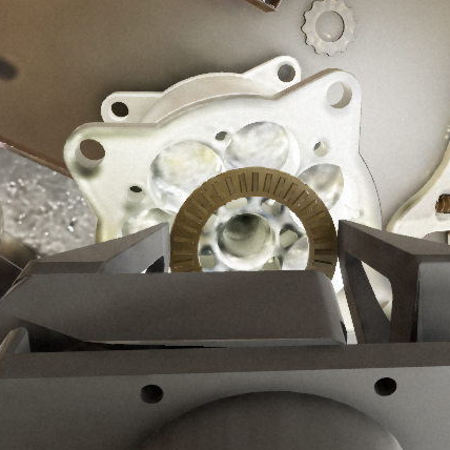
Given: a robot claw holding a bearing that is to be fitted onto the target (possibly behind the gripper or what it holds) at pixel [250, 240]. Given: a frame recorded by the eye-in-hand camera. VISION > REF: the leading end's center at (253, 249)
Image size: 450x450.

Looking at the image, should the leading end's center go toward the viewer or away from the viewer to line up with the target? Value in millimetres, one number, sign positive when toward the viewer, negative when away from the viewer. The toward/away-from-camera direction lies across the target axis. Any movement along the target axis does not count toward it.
-0.5

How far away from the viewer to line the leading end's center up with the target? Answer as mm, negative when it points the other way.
0.5

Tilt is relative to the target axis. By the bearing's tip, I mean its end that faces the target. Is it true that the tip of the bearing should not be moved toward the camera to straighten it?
No

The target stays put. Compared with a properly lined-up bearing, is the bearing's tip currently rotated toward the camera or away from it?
The tip is rotated 8° away from the camera.

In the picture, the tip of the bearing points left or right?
right
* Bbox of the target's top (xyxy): [53, 62, 410, 409]
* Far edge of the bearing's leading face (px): (279, 326)
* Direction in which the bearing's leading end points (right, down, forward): [-0.04, -0.08, 1.00]
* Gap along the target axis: 9.6 mm
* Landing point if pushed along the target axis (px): (249, 239)
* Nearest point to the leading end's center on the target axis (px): (254, 250)
